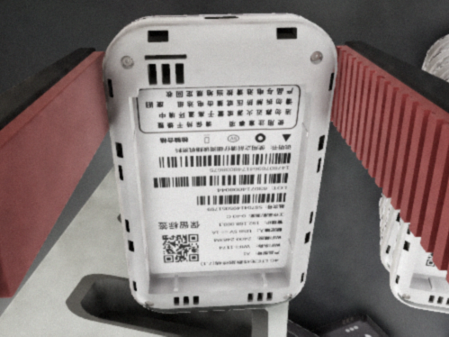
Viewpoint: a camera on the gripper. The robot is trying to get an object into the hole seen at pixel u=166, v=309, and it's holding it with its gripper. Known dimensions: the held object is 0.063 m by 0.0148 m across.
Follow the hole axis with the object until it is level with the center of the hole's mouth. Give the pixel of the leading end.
(217, 306)
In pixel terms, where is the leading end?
(217, 301)
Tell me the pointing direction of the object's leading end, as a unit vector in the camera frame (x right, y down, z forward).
[0.01, 0.88, 0.48]
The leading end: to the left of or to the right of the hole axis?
Right
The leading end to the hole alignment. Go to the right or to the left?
Left
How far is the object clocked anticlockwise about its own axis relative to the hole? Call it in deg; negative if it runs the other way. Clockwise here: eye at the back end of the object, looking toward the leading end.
+16
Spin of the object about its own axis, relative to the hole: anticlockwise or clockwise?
Anticlockwise
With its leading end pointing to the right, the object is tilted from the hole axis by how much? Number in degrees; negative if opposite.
+1
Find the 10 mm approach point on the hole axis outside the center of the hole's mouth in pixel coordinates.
(165, 291)
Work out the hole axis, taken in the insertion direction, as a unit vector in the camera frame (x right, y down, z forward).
[0.00, 0.89, 0.46]
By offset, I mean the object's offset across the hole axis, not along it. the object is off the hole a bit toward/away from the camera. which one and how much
away, 0.7 mm
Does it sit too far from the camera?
Yes.
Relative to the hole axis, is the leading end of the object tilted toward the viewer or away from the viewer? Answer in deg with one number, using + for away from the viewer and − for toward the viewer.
+1
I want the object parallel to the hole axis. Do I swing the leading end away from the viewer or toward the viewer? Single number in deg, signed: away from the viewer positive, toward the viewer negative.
-1
